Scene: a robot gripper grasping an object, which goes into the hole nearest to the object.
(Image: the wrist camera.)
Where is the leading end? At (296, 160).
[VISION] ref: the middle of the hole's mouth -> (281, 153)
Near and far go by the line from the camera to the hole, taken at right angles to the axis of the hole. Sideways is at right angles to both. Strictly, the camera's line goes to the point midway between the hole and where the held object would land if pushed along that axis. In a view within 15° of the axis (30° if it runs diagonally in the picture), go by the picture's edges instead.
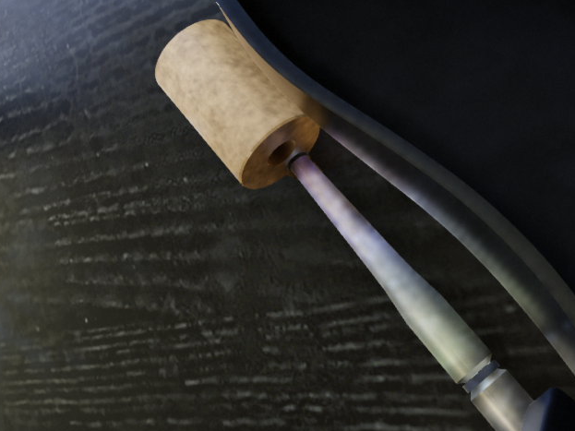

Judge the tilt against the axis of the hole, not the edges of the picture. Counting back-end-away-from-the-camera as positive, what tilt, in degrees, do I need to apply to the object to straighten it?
-2 degrees

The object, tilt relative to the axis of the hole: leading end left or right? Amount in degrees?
2 degrees right

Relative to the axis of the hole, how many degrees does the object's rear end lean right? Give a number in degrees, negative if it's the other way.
-2

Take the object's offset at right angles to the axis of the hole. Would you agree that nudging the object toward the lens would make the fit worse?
No

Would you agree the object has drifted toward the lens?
No

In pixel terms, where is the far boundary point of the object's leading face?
(299, 163)

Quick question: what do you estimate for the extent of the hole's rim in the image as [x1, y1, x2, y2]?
[267, 140, 295, 166]

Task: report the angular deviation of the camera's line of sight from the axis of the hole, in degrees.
65

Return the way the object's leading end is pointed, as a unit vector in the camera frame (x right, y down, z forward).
[-0.58, -0.68, 0.45]

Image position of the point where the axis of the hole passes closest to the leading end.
(282, 154)

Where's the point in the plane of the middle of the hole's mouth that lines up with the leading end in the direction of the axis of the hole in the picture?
(295, 159)
